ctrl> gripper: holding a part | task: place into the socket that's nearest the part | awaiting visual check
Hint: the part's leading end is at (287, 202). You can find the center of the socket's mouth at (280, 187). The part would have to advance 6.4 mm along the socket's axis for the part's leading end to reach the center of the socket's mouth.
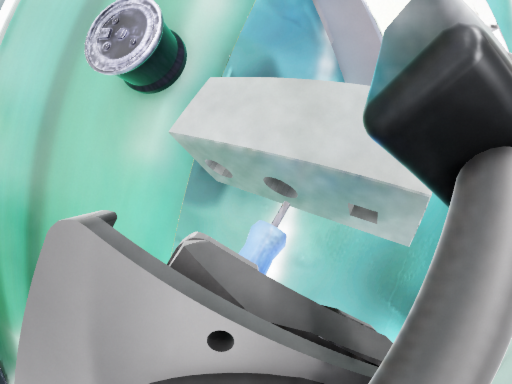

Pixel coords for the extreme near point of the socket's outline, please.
(282, 181)

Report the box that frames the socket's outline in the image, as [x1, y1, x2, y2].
[263, 176, 297, 197]

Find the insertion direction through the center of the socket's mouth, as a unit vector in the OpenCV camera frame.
[0.47, -0.84, 0.27]

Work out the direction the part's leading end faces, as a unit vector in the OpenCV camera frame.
[0.50, -0.83, 0.25]

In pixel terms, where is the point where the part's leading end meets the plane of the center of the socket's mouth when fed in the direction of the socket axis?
(292, 193)

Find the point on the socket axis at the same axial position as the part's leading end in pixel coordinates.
(275, 197)

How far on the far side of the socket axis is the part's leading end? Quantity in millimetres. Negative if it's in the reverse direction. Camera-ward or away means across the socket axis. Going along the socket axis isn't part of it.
-2

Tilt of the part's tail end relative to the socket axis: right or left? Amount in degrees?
left, 2 degrees

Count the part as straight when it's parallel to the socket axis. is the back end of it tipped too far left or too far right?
left
